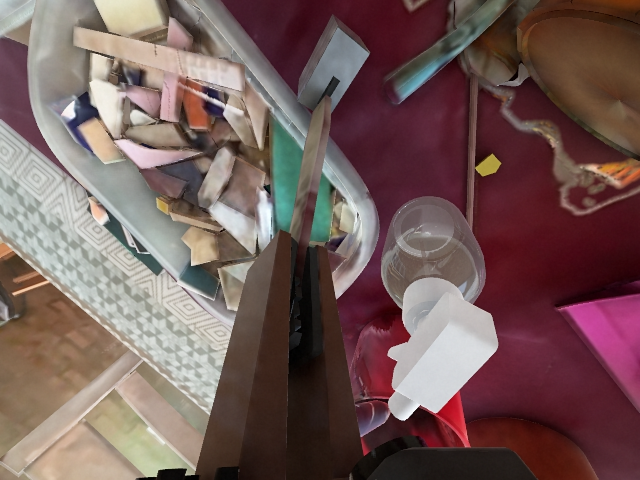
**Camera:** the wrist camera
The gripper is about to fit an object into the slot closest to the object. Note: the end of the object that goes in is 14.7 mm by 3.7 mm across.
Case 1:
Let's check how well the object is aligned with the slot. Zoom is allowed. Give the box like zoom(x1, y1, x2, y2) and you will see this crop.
zoom(250, 70, 370, 190)
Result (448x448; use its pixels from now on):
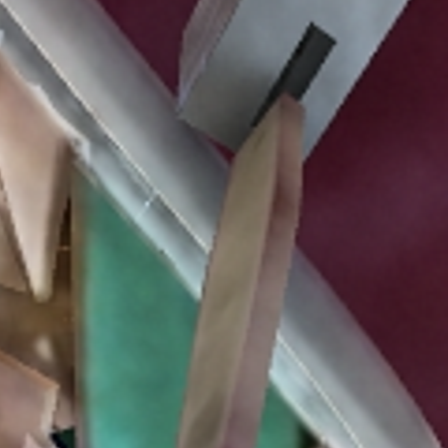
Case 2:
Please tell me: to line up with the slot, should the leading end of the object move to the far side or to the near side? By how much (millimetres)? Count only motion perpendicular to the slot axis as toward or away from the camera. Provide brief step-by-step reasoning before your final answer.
Leading end at (268, 131), slot at (292, 83)
Gap along the axis ≈ 1.3 mm
Pushed straight in, it lands at (268, 128)
Its miss has a component of 39.8 px to the far side
Scale that way ≈ 7.53 px/mm
Offset = 39.8 / 7.53 = 5.3 mm
Answer: 5.3 mm to the near side
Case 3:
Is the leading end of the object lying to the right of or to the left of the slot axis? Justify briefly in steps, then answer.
Leading end at (268, 131), slot at (292, 83)
Gap along the axis ≈ 1.3 mm
Pushed straight in, it lands at (268, 128)
Its miss has a component of 29.6 px left
Scale that way ≈ 7.06 px/mm
Offset = 29.6 / 7.06 = 4.2 mm
Answer: Left
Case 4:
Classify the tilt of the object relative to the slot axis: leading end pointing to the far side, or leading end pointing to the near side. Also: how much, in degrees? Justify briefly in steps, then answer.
Leading end at (268, 131)
50 mm back along its center line: (225, 377)
If it were straight, that would be at (284, 303)
The difference has a component of 71.7 px to the far side
At about 8.02 px/mm, that's 71.7 / 8.02 = 8.9 mm
Its tail end leans asin(8.9 / 50) = 10° that way, so its leading end points to the near side
Answer: 10 degrees to the near side
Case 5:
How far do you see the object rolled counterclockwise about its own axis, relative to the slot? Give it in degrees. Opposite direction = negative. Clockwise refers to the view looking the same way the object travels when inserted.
-3
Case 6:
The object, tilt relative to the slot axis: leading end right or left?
Right
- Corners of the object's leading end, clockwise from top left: (284, 89), (305, 106), (253, 170), (233, 155)
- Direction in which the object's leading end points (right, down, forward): [0.11, -0.84, 0.53]
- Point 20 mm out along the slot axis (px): (300, 137)
